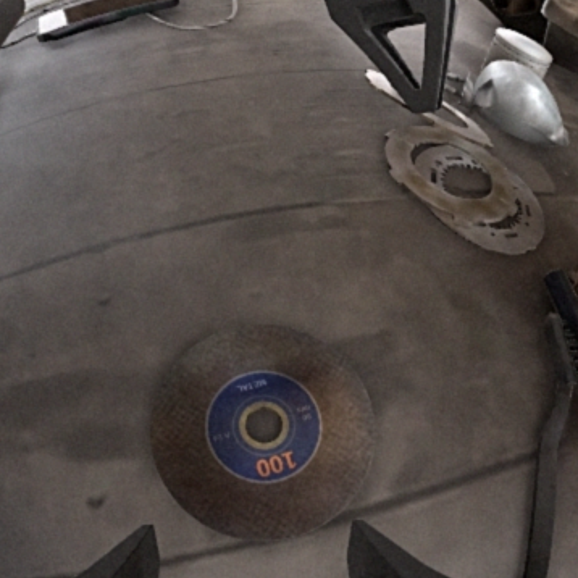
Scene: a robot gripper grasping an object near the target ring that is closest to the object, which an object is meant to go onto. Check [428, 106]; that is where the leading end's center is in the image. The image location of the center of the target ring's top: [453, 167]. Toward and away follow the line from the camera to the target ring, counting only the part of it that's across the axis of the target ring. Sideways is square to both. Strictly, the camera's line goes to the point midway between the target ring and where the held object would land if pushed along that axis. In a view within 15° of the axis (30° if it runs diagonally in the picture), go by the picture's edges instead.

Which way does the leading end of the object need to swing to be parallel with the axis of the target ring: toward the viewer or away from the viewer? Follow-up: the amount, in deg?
Away, 19 deg
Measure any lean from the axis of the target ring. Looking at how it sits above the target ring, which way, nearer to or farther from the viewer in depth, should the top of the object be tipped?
Toward the viewer
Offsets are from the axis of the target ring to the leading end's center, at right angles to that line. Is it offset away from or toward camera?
Away
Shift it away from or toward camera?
Toward
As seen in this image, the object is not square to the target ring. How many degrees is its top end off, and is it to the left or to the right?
7 degrees, to the right
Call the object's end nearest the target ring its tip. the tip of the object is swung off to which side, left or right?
left
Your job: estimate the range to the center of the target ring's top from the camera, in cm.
32.5 cm
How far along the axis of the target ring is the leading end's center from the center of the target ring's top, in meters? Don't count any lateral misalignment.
0.0216 m
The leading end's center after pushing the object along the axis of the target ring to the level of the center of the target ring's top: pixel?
[420, 129]
